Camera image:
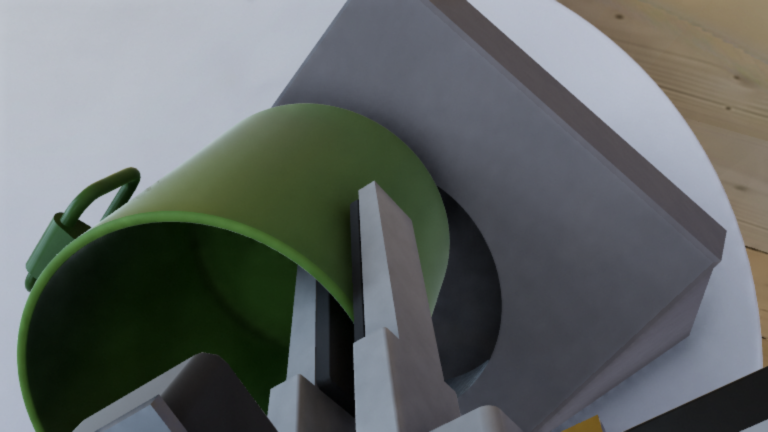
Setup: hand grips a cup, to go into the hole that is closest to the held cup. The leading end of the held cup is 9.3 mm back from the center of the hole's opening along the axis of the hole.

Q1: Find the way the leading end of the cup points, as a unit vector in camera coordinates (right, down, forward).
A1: [0.19, -0.34, 0.92]
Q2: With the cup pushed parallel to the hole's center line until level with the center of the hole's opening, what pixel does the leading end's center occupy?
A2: (330, 226)
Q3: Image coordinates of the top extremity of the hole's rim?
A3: (371, 161)
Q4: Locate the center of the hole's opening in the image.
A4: (371, 293)
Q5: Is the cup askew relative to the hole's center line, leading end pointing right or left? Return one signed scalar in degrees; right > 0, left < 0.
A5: -11
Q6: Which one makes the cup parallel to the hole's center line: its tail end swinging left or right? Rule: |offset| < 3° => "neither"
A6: Left
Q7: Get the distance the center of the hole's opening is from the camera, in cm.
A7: 27.2 cm
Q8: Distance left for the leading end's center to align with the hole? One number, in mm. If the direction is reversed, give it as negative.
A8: -13.0
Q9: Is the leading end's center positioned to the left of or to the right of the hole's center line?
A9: Left
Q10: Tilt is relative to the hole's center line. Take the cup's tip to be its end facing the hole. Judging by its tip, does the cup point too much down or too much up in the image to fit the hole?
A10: up
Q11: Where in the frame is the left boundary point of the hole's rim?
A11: (254, 277)
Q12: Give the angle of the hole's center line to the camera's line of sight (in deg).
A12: 29°
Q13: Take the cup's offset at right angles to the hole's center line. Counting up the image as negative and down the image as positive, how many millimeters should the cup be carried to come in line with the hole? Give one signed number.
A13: +18.9 mm
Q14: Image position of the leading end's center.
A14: (316, 234)
